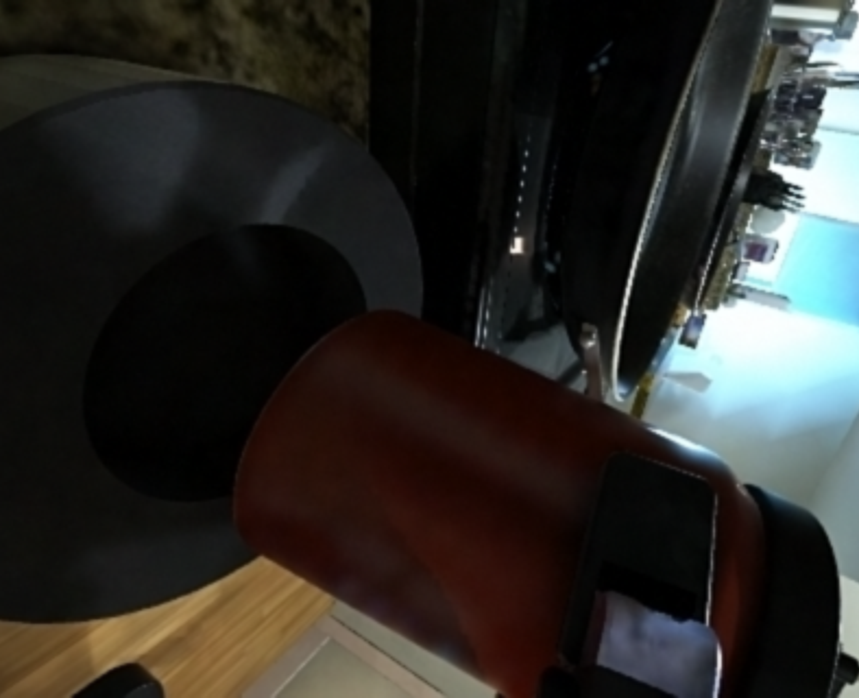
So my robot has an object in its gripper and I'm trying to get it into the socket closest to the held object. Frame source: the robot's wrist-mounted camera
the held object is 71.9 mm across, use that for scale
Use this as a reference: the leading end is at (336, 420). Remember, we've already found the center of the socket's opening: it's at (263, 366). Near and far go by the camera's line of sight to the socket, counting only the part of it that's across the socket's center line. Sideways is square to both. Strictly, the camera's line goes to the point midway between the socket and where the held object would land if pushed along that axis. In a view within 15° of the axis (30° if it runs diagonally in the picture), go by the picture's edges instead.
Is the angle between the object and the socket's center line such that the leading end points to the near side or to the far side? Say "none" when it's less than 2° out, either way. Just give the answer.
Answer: near side
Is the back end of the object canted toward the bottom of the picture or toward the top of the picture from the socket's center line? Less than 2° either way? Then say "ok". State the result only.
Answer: ok
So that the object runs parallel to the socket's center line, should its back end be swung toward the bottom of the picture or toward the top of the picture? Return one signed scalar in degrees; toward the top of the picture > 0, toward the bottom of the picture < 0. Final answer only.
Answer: 0.4
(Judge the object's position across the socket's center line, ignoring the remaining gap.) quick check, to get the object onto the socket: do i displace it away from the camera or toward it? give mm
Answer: toward the camera, 19.4 mm
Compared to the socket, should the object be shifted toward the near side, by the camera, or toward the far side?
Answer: Toward the near side, 19.4 mm.
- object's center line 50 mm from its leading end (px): (492, 500)
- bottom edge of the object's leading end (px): (262, 538)
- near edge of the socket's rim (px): (125, 293)
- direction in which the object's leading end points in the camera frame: [-0.90, -0.40, 0.15]
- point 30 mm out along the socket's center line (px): (351, 408)
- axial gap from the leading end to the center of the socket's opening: 13.3 mm
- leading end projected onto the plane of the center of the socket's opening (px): (302, 403)
